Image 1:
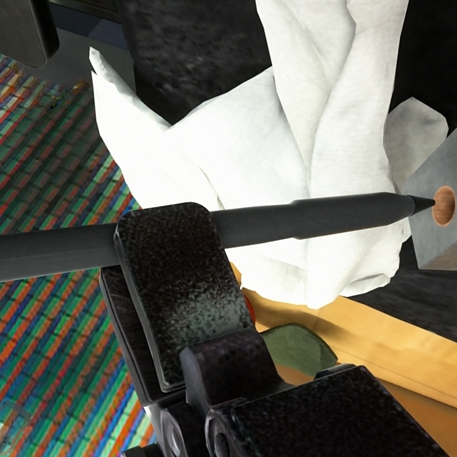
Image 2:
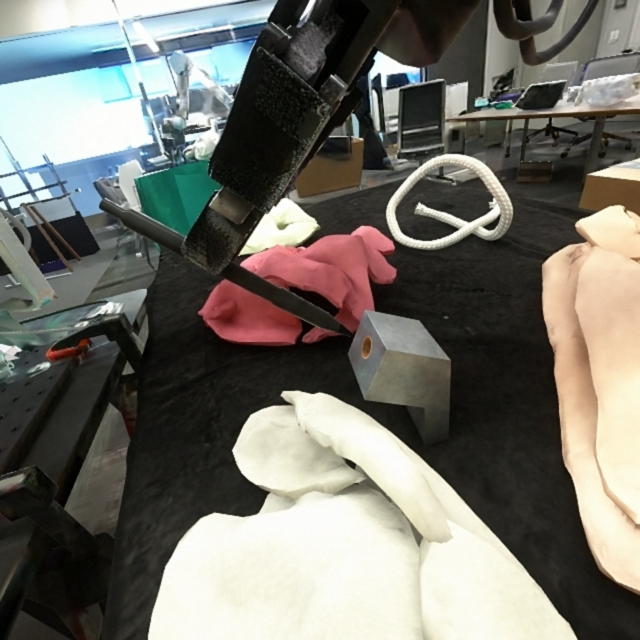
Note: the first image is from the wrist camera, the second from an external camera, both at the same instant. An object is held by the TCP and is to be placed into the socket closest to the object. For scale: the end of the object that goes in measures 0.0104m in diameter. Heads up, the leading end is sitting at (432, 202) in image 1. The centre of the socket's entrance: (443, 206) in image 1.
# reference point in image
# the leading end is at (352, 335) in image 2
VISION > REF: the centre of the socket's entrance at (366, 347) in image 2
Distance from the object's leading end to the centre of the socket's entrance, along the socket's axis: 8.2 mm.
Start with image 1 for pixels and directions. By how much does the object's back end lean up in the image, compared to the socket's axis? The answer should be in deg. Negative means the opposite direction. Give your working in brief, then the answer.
Leading end at (432, 202)
50 mm back along its center line: (294, 220)
If it were straight, that would be at (276, 192)
The difference has a component of 25.7 px down in the image
At about 3.56 px/mm, that's 25.7 / 3.56 = 7.2 mm
Its back end leans asin(7.2 / 50) = 8° that way, so its leading end points up in the image
Final answer: -8

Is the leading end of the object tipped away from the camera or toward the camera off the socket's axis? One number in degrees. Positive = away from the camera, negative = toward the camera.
+14

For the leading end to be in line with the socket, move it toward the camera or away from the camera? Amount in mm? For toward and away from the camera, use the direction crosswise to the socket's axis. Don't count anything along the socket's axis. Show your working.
Image 1: leading end at (432, 202), socket at (443, 206)
Image 2: leading end at (352, 335), socket at (366, 347)
Let g be the gap along the axis, d the offset away from image 1's camera, and s the offset downward in image 1
s ≈ -1.0 mm
In image 1 it looks 3.2 mm out along the axis: 0.84 g + 0.54 d = 3.2
In image 2 it looks -5.4 mm across the axis (down is positive): 0.87 d - 0.49 s = -5.4
Solving: g = 8.2 mm, d = -6.8 mm
Final answer: away, 6.8 mm
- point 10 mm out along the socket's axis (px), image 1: (415, 204)
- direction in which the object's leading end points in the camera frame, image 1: [0.91, -0.12, 0.40]
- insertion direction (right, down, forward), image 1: [0.98, 0.05, 0.17]
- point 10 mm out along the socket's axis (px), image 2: (350, 344)
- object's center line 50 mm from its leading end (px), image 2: (276, 295)
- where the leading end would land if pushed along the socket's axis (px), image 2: (365, 337)

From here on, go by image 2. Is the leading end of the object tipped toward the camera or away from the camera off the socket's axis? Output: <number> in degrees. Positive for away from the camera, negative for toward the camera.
0

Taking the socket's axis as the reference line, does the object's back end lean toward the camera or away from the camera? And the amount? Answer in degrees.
0 deg

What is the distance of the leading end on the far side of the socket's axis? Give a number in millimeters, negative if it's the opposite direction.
+4.3
